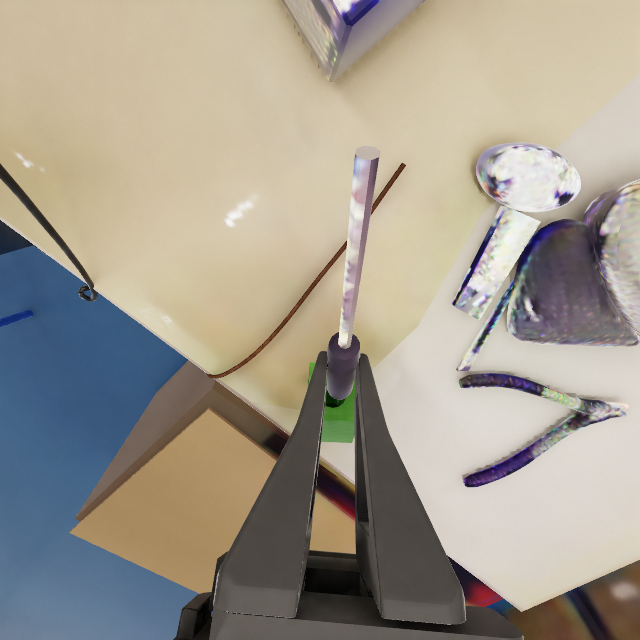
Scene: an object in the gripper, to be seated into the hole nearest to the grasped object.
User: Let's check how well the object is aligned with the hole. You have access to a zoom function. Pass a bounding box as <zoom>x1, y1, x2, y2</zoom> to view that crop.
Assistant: <zoom>300, 300, 410, 410</zoom>
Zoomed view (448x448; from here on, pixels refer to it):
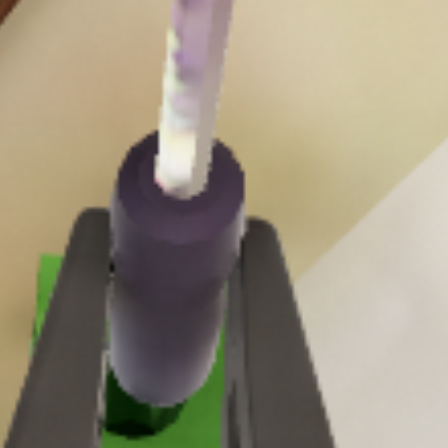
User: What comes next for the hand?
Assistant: Tilt the object's rear end 5 degrees to the far side, pivoting on its leading end. Shift the object 0.30 cm left. Then push it straight in.
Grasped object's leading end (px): (159, 364)
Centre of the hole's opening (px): (134, 385)
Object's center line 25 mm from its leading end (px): (168, 291)
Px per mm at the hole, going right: 7.6
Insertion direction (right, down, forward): [0.00, 0.58, 0.81]
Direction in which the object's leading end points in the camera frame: [0.01, 0.51, 0.86]
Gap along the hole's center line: 0.67 cm
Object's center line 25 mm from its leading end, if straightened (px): (169, 272)
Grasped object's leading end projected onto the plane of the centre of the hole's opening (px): (157, 384)
